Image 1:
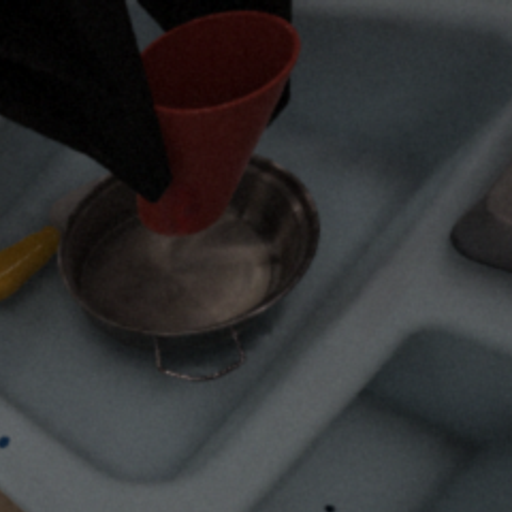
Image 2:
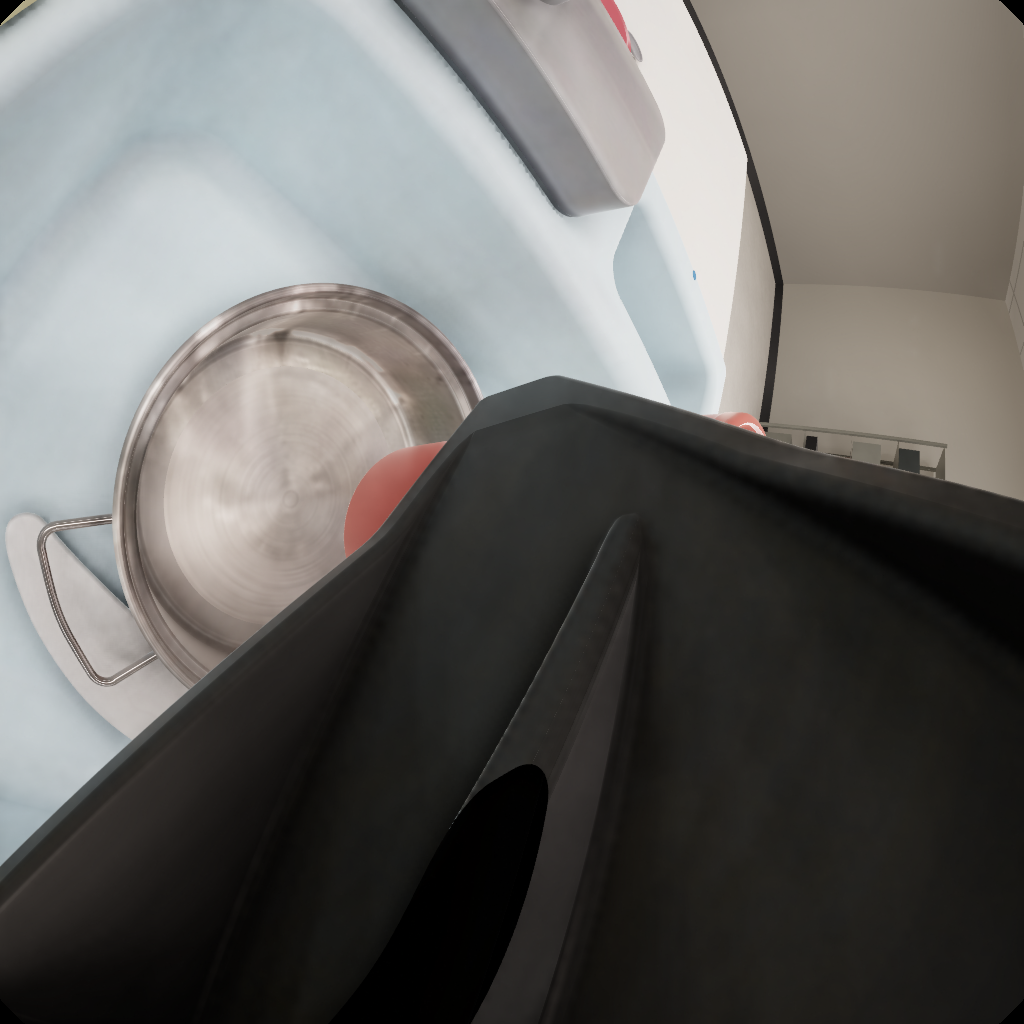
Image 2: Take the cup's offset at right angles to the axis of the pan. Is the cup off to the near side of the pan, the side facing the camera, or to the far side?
far

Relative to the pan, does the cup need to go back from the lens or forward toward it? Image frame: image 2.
Forward toward the lens, 1.4 mm.

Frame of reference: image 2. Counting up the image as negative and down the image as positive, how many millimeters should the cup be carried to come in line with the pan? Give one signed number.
+1.3 mm

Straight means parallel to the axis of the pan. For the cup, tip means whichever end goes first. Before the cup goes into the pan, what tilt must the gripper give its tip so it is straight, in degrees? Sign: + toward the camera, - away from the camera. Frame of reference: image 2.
+3°
